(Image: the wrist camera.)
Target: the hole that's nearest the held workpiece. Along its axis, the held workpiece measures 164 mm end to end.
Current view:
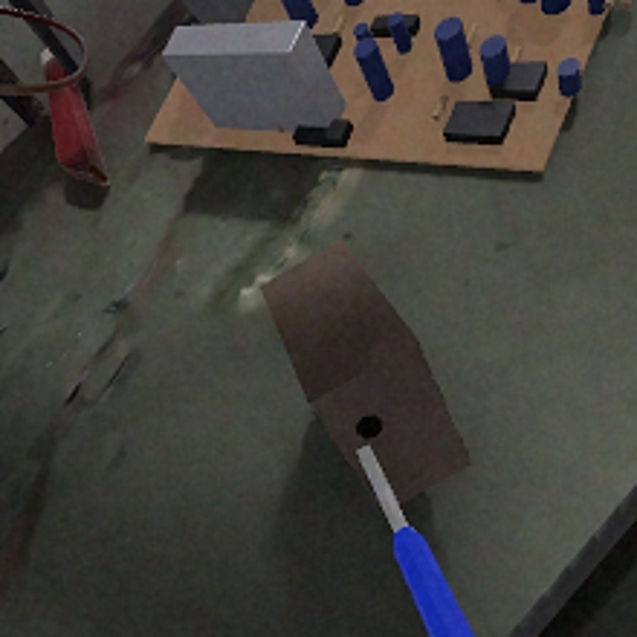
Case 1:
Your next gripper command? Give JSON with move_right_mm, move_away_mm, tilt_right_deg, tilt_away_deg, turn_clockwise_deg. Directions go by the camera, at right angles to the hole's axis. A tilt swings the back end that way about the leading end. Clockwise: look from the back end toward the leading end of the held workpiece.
{"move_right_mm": 3.4, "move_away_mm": 1.4, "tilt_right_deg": 0, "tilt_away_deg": 0, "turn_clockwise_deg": 0}

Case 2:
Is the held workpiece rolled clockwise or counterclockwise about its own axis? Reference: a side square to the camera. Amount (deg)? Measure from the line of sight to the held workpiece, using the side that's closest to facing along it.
Can't tell exactly from this view: somewhere between 12° clockwise and 21° counterclockwise. A closer look or another angle would help.

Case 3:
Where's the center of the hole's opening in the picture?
x=369, y=427

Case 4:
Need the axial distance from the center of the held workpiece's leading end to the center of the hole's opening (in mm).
6.8 mm

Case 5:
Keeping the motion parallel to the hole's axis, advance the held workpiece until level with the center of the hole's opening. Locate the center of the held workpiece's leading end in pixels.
x=353, y=429

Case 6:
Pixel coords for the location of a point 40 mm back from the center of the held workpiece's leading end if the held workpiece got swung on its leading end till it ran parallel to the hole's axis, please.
x=432, y=589
